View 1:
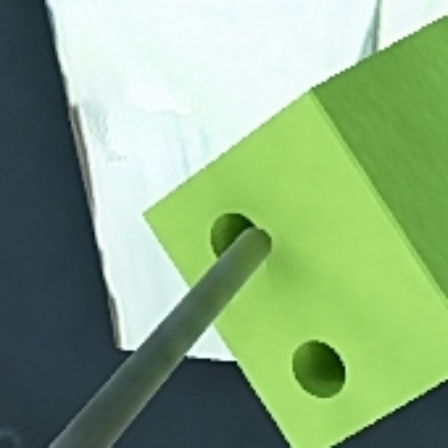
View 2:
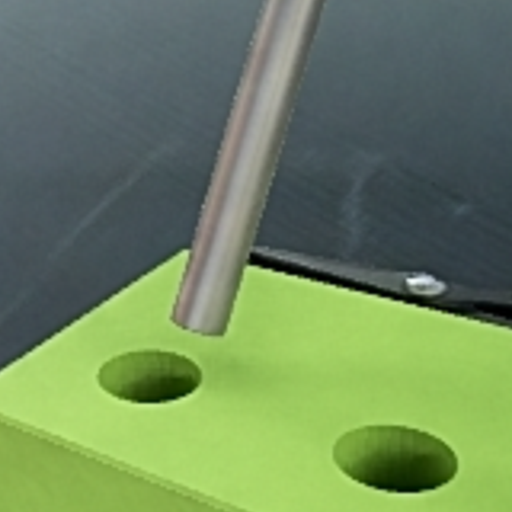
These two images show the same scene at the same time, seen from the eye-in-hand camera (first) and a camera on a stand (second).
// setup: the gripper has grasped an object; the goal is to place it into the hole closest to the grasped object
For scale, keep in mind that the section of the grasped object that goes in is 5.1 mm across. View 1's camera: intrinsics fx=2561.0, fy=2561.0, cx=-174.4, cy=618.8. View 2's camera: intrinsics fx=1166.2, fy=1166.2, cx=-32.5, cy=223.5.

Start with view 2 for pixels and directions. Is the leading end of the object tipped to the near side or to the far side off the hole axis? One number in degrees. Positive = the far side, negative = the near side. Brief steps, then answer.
If it were straight, the object would be seen about 62° from end-on
It's seen about 79° from end-on
Its back end leans 79 - 62 = 17° to the far side, so its leading end points to the near side
=> -17

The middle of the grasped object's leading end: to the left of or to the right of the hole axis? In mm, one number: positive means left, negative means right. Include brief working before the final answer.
Leading end at (197, 327), hole at (149, 375)
Gap along the axis ≈ 3.0 mm
Pushed straight in, it lands at (197, 357)
Its miss has a component of 49.0 px right
Scale that way ≈ 11.39 px/mm
Offset = 49.0 / 11.39 = 4.3 mm
=> -4.3

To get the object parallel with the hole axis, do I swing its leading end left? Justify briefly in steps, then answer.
Leading end at (197, 327)
20 mm back along its center line: (263, 109)
If it were straight, that would be at (192, 113)
The difference has a component of 73.9 px right
At about 12.14 px/mm, that's 73.9 / 12.14 = 6.1 mm
Its back end leans asin(6.1 / 20) = 18° that way, so its leading end points left
=> No

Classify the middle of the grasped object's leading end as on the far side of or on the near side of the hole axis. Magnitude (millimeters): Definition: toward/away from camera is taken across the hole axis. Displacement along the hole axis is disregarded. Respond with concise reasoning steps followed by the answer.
View 2: leading end at (197, 327), hole at (149, 375)
View 1: leading end at (255, 244), hole at (236, 242)
Let g be the gap along the axis, d the offset away from view 2's camera, and s the offset to the right in view 2
s ≈ 4.3 mm
In view 2 it looks 4.2 mm out along the axis: 0.86 g + 0.51 d - 0.01 s = 4.2
In view 1 it looks -2.2 mm out along the axis: 0.61 g - 0.63 d - 0.48 s = -2.2
Solving: g = 3.1 mm, d = 3.2 mm
=> Far side, 3.2 mm
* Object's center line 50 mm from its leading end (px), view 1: (189, 322)
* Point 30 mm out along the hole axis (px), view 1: (120, 311)
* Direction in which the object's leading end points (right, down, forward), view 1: [0.32, -0.33, 0.89]
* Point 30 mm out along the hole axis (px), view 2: (136, 43)
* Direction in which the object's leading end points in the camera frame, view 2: [-0.25, 0.95, 0.16]
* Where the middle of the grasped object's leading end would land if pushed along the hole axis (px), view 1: (266, 237)

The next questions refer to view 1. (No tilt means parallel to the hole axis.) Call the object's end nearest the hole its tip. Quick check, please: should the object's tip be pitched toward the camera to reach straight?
Yes

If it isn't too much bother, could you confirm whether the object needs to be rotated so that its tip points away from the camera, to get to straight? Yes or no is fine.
No

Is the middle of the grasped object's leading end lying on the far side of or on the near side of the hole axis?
Near side

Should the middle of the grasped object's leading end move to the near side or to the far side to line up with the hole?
Far side
